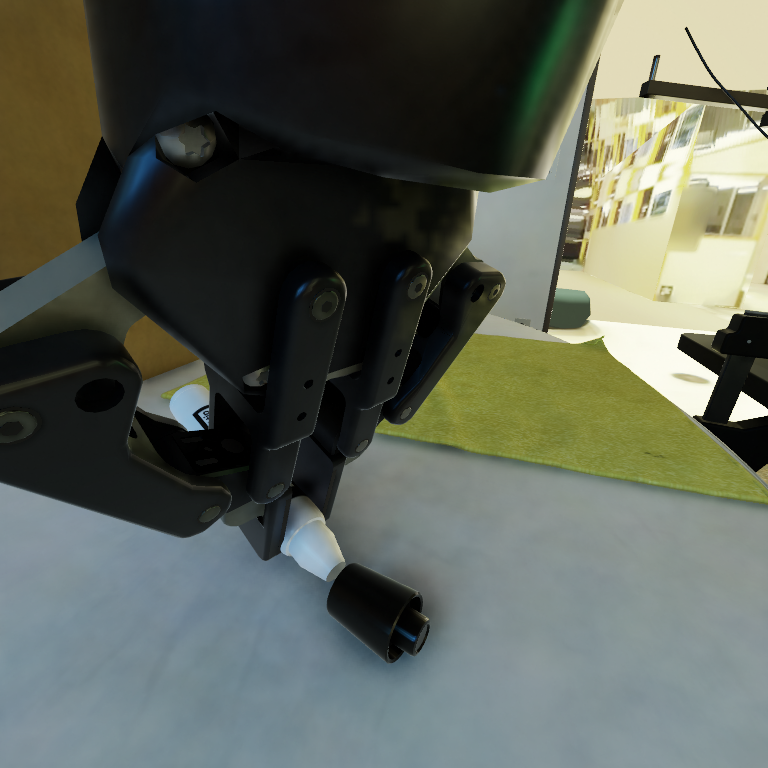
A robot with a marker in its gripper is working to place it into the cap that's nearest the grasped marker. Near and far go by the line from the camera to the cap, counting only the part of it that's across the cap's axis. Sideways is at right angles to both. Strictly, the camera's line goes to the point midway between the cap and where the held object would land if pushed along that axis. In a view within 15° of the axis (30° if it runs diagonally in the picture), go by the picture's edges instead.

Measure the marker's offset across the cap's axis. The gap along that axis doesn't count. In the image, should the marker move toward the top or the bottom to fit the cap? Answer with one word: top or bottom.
bottom

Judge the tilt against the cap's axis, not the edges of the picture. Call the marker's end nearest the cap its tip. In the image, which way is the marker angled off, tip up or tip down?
Tip down
